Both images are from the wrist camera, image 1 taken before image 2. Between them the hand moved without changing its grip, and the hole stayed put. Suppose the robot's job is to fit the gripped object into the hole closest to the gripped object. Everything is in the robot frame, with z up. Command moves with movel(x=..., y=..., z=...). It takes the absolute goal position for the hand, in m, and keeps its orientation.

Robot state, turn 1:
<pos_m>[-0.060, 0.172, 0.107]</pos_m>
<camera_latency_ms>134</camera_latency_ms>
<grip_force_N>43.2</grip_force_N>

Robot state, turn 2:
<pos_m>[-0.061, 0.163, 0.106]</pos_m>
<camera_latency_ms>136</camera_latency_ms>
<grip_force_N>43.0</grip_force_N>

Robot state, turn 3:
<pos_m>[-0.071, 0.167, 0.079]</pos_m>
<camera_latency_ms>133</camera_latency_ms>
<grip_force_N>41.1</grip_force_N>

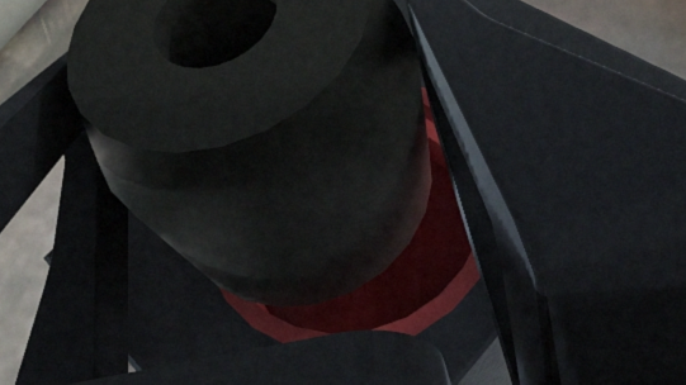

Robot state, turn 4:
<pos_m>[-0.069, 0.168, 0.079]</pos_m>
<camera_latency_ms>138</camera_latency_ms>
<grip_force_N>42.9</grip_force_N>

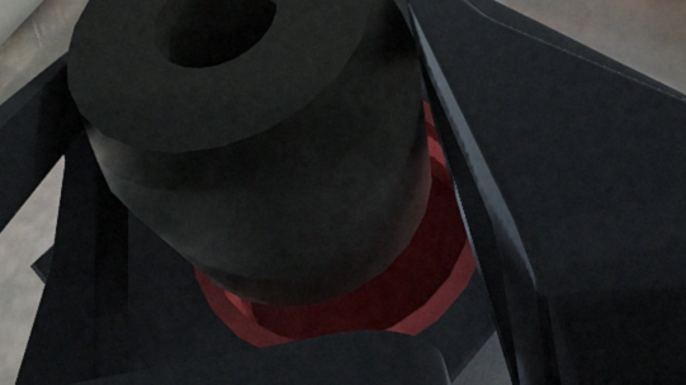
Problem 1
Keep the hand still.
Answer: movel(x=-0.069, y=0.168, z=0.079)

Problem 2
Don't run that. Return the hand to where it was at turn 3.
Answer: movel(x=-0.071, y=0.167, z=0.079)
